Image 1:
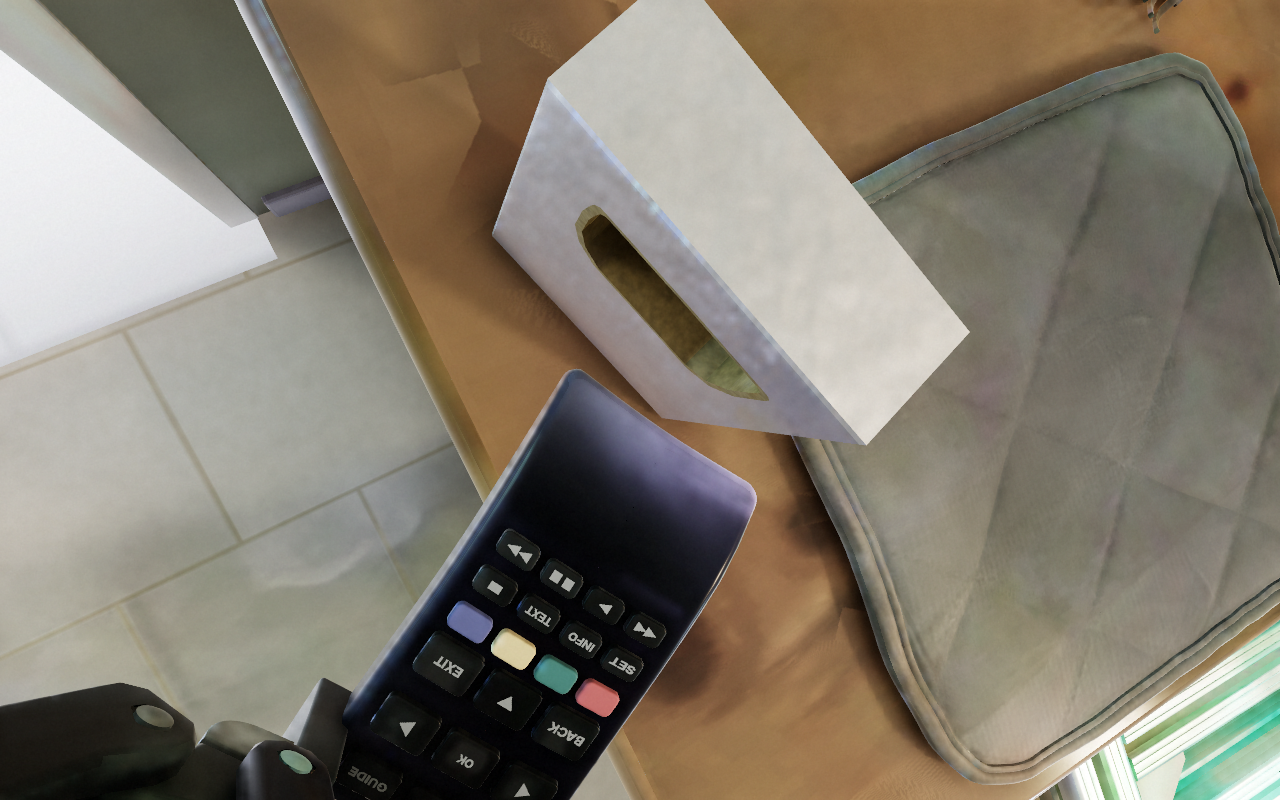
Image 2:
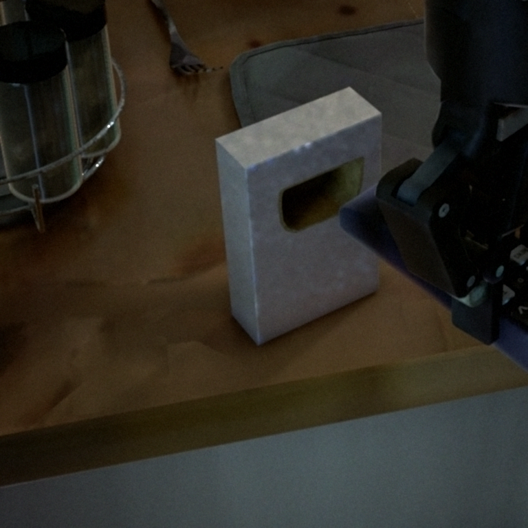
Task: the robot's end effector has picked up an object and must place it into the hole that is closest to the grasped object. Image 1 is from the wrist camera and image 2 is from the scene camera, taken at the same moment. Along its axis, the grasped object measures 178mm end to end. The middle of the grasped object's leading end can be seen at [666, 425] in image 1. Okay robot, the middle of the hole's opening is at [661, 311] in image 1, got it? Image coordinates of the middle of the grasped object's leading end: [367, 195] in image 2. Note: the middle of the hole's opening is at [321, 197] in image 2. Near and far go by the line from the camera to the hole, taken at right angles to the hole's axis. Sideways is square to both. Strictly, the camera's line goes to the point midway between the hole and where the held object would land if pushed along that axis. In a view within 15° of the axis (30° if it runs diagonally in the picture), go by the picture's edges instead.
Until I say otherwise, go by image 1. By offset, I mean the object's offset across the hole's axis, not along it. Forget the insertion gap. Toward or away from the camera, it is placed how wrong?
Too much toward the camera

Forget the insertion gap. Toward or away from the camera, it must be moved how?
Away from the camera

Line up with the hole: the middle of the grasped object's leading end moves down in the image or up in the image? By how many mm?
16.3 mm up

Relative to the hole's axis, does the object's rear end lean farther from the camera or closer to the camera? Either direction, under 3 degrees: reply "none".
Farther

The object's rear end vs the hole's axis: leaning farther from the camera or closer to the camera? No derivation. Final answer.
Farther

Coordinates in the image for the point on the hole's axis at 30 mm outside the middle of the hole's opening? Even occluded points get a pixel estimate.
[552, 417]

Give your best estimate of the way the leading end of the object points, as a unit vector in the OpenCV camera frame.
[0.57, -0.82, 0.00]

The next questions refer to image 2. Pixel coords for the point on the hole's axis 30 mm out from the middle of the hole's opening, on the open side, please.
[357, 231]

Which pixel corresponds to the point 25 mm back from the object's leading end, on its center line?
[406, 224]

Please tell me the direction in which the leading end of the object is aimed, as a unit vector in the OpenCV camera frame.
[-0.68, -0.57, 0.47]

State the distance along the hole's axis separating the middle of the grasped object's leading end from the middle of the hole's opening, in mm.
15.8

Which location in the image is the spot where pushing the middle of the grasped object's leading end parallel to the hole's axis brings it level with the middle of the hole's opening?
[349, 178]

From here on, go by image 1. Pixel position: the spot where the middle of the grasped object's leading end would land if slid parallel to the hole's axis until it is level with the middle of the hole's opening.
[722, 368]
